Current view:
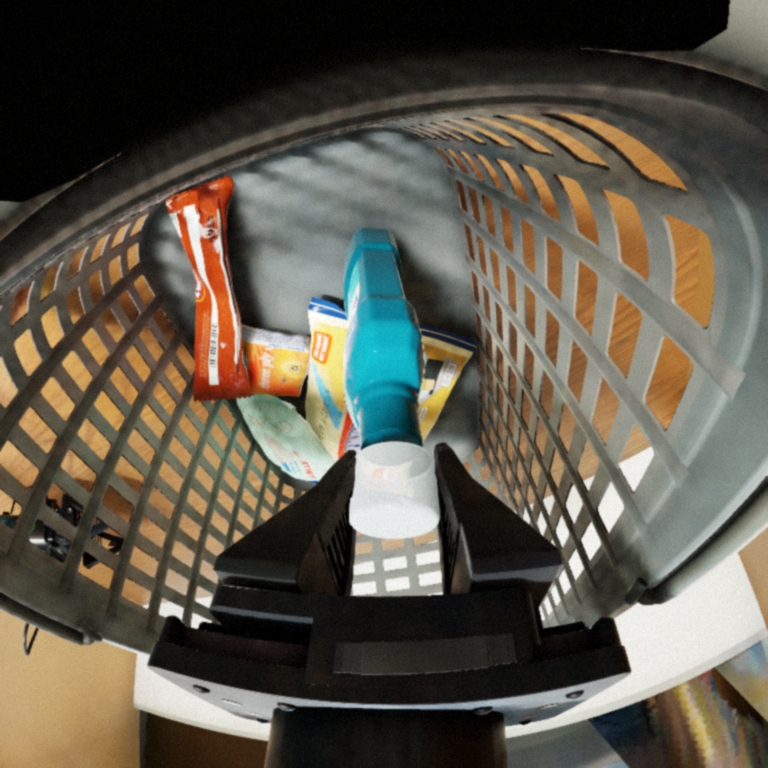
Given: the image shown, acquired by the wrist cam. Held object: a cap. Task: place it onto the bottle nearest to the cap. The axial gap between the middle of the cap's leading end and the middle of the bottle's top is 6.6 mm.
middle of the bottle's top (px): (392, 450)
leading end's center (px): (394, 463)
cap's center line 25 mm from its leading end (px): (394, 520)
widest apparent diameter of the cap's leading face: 82 px
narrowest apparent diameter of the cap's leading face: 42 px
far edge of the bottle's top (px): (394, 467)
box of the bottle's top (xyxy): [361, 430, 422, 468]
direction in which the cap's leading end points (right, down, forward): [0.01, -0.74, 0.67]
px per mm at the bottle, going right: 2.4
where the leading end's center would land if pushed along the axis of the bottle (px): (392, 450)
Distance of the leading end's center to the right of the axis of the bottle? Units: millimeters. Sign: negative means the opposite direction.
0
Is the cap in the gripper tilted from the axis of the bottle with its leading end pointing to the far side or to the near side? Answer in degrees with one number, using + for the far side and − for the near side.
-4
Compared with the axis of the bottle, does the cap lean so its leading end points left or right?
right
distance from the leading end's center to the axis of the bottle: 0 mm
